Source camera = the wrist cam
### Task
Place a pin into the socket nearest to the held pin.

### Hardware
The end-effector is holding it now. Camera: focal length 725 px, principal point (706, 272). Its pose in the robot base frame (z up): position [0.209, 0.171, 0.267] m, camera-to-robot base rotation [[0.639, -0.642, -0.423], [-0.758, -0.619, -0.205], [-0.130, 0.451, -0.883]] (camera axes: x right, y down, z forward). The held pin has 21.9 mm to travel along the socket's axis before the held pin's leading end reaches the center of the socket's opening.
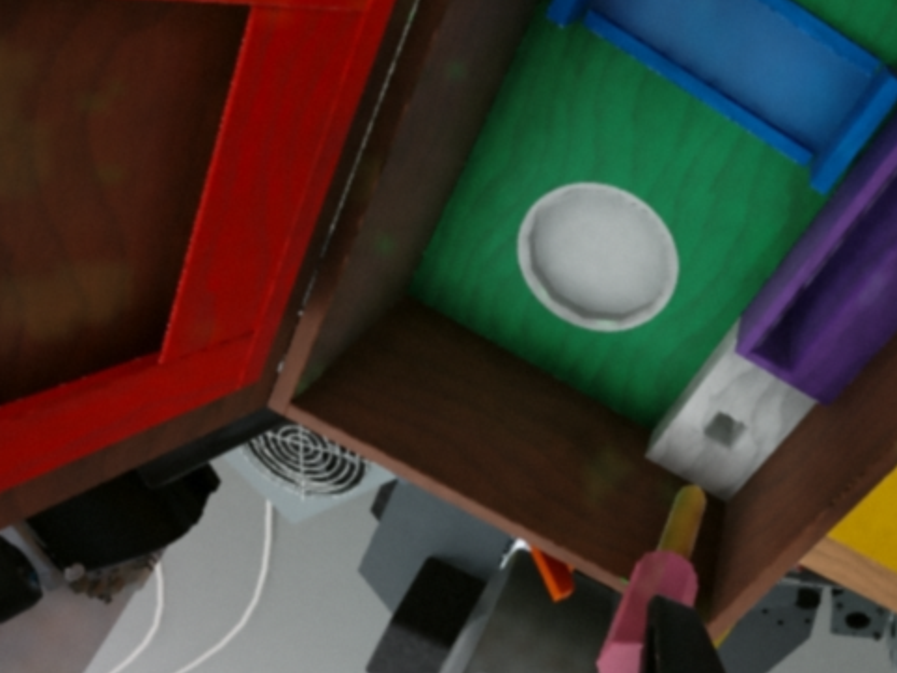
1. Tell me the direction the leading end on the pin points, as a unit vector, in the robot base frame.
[-0.15, -0.17, -0.97]

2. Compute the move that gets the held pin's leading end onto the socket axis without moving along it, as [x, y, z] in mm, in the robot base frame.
[2.5, -3.8, 0.0]

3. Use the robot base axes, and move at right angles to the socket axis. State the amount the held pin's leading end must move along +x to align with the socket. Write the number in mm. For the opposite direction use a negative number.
2.5

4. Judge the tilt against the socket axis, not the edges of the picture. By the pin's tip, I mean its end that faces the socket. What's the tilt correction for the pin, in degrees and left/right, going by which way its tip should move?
3° left

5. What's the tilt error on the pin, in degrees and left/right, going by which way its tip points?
3° right

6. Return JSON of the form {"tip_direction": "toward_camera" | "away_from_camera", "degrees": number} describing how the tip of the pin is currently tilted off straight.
{"tip_direction": "away_from_camera", "degrees": 13}

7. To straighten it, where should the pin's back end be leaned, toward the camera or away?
It should be leaned away from the camera.

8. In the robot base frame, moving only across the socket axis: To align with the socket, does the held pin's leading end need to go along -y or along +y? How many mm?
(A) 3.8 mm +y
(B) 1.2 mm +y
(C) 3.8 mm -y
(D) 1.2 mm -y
C

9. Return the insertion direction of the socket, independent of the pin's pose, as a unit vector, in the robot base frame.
[0.00, 0.00, -1.00]
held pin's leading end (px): (694, 491)
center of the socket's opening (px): (725, 430)
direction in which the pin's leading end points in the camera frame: [0.16, -0.24, 0.96]
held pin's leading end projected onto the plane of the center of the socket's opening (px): (707, 427)
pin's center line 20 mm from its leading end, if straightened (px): (679, 565)
